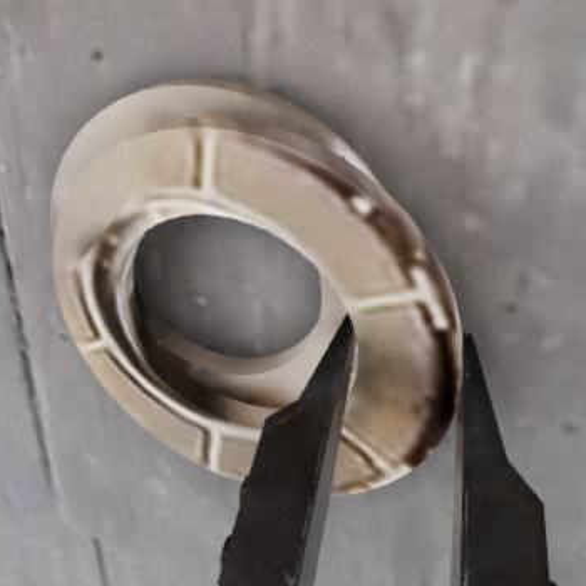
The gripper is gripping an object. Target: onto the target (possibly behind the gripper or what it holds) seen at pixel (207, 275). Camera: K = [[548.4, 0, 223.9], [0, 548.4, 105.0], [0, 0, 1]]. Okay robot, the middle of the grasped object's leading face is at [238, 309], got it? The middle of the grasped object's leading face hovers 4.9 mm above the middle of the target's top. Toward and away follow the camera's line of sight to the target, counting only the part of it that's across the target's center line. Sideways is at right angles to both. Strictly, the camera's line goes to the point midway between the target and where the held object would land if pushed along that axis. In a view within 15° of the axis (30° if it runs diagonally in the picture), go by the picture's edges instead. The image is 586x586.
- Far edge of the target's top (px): [134, 385]
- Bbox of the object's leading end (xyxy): [68, 116, 462, 471]
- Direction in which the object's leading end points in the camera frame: [0.38, -0.32, 0.87]

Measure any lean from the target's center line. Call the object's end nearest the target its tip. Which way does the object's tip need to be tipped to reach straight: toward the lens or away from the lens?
Away from the lens, by 2°.

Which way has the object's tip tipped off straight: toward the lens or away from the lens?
Toward the lens, by 2°.
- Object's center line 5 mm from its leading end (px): [231, 322]
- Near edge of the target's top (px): [306, 123]

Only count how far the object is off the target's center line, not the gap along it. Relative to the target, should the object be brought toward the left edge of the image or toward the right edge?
It should be brought toward the left edge.

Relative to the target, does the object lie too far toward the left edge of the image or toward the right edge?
It lies too far toward the right edge.
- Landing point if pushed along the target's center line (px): [245, 298]

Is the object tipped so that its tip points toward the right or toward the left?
Its tip points toward the left.

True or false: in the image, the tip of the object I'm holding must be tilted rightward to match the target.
True
